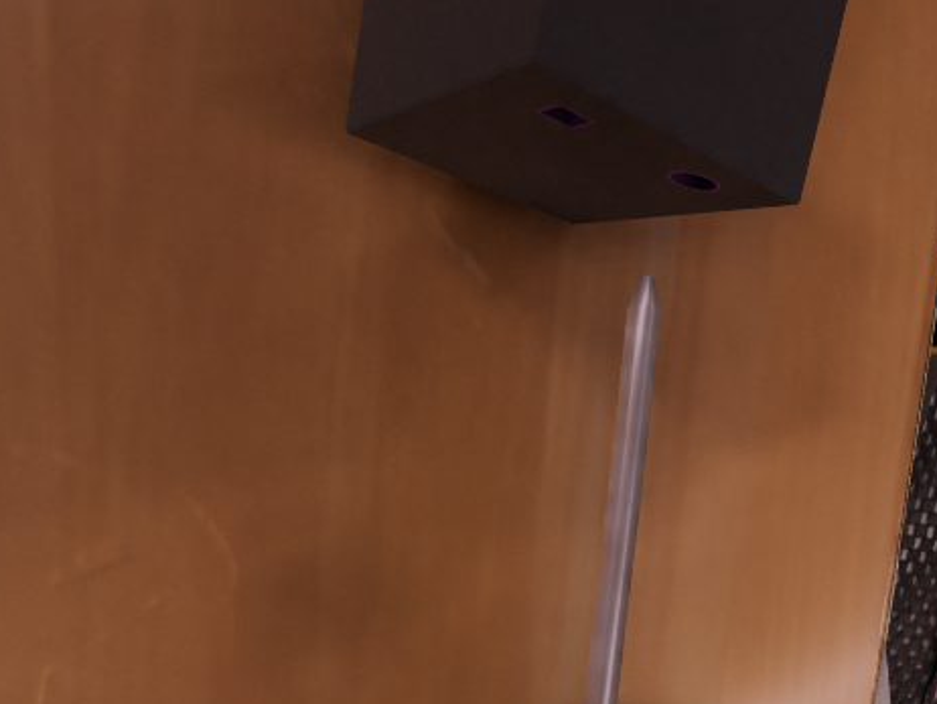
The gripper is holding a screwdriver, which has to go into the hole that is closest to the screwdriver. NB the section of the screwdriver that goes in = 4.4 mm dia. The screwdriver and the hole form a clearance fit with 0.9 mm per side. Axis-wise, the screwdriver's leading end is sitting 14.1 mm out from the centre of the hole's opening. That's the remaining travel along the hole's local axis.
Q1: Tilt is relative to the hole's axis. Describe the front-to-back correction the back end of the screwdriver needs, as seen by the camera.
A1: Leaning away from the camera
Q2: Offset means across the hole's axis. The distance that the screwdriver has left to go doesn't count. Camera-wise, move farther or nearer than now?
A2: Farther
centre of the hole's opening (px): (693, 181)
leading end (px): (647, 277)
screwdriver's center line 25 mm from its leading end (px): (627, 469)
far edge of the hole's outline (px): (692, 188)
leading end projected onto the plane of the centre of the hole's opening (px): (671, 163)
